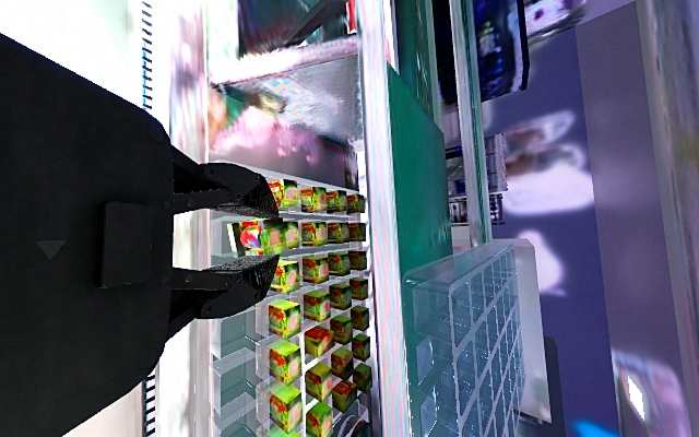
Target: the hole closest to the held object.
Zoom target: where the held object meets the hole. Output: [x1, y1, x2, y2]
[190, 170, 300, 280]
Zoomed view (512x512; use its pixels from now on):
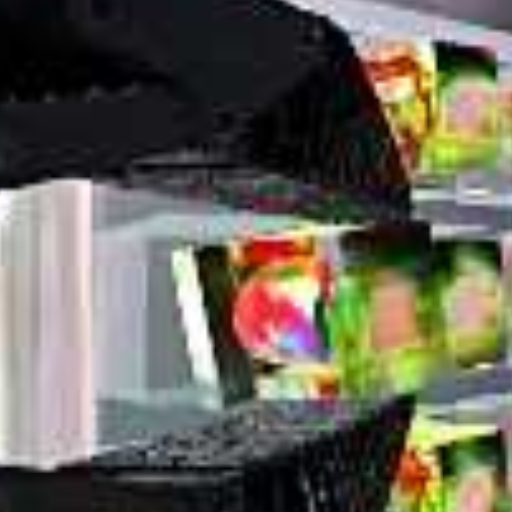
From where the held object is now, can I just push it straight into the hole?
No. Twist the held object 11° clockwise, as seen from its back end. Then slide it straight in.
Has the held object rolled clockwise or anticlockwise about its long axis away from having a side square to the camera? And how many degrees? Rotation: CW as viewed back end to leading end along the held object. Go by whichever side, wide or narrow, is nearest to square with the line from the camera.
12° anticlockwise
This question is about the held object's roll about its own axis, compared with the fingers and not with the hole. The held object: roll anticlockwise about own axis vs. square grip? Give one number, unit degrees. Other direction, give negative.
+11
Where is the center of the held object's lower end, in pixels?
(257, 309)
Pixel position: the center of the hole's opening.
(245, 307)
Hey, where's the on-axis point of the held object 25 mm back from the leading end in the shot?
(320, 308)
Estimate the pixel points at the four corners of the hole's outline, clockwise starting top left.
(146, 211), (330, 219), (331, 390), (144, 410)
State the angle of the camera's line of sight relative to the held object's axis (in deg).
28
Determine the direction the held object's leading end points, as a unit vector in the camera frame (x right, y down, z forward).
[-0.81, 0.06, 0.58]
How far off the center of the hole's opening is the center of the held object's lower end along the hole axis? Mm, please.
3.5 mm
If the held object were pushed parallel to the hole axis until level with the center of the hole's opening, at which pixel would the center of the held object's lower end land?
(249, 310)
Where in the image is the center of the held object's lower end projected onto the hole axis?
(252, 306)
